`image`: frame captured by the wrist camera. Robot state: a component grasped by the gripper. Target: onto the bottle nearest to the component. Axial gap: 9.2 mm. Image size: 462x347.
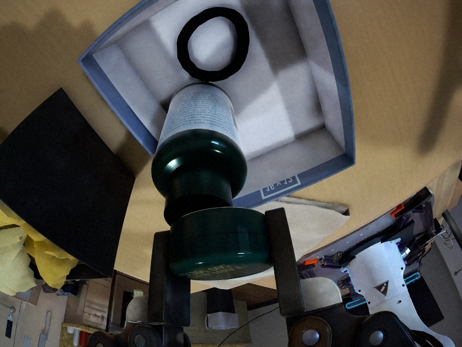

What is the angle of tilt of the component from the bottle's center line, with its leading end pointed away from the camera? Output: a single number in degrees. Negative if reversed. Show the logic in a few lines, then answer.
If it were straight, the component would be seen about 57° from end-on
It's seen about 69° from end-on
Its tail end leans 69 - 57 = 12° away from the camera, so its leading end points toward the camera
Answer: -12
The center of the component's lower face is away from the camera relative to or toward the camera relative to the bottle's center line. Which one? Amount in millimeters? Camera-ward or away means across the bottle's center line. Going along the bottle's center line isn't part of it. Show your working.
Leading end at (220, 228), bottle at (198, 217)
Gap along the axis ≈ 9.2 mm
Pushed straight on, it lands at (218, 210)
Its miss has a component of 5.9 px toward the camera
Scale that way ≈ 1.38 px/mm
Offset = 5.9 / 1.38 = 4.3 mm
Answer: Toward, 4.3 mm
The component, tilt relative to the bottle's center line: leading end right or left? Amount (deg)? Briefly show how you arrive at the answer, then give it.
Leading end at (220, 228)
10 mm back along its center line: (222, 252)
If it were straight, that would be at (221, 251)
The difference has a component of 0.8 px right
At about 2.66 px/mm, that's 0.8 / 2.66 = 0.3 mm
Its tail end leans asin(0.3 / 10) = 2° that way, so its leading end points left
Answer: Left, 2°
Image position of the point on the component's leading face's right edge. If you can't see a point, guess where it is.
(268, 224)
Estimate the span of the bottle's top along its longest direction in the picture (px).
70 px
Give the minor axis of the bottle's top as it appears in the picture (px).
42 px
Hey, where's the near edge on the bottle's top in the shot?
(196, 193)
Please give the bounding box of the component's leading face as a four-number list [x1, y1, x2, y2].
[170, 205, 269, 244]
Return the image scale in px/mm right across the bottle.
2.3
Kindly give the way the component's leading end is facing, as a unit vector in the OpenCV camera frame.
[-0.11, -0.81, 0.58]
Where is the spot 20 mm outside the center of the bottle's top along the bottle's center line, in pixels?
(199, 258)
